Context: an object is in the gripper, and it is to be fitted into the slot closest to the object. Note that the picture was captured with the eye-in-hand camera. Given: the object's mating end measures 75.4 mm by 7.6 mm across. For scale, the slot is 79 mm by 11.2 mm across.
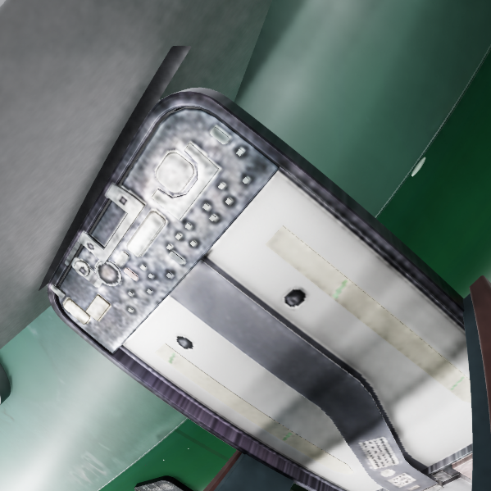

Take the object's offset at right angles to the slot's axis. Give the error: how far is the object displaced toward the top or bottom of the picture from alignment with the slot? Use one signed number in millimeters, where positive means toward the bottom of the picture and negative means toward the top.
+3 mm
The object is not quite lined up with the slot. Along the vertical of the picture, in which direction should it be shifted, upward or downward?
Upward
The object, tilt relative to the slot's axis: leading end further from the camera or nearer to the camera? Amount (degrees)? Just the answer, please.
2° nearer
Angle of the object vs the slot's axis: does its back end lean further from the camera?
yes
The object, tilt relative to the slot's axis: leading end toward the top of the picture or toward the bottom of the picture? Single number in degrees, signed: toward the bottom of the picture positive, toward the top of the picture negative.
0
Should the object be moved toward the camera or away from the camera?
away from the camera
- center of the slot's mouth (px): (98, 188)
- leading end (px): (96, 205)
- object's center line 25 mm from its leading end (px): (180, 276)
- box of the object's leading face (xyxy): [42, 86, 176, 291]
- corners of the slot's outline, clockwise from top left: (171, 45), (192, 45), (59, 274), (36, 292)
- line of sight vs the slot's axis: 75°
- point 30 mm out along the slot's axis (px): (197, 268)
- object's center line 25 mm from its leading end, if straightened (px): (181, 275)
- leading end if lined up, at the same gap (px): (108, 196)
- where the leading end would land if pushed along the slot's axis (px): (86, 197)
